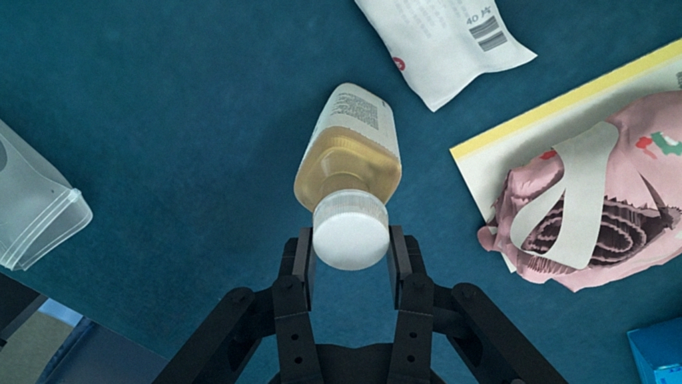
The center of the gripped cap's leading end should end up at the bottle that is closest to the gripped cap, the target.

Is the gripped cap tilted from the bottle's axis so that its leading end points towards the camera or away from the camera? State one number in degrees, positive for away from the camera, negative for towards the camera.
-5
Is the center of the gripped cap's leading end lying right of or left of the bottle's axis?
right
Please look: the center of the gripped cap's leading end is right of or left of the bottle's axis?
right
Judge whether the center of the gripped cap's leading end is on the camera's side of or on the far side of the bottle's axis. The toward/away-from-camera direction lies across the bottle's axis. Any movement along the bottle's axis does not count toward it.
camera's side
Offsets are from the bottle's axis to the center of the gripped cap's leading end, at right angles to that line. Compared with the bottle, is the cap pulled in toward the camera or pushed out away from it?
Pulled in
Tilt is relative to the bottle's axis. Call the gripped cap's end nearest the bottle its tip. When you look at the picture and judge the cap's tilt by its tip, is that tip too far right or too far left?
The tip is too far left.
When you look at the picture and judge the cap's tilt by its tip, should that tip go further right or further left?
The tip should go further right.
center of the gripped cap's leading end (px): (350, 219)
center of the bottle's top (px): (341, 218)
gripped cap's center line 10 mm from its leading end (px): (350, 232)
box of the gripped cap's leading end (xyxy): [313, 188, 387, 247]
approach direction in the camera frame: [0.07, -0.48, 0.88]
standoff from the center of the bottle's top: 7.6 mm
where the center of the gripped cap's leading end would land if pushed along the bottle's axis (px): (351, 212)
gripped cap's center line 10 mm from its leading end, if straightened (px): (349, 231)
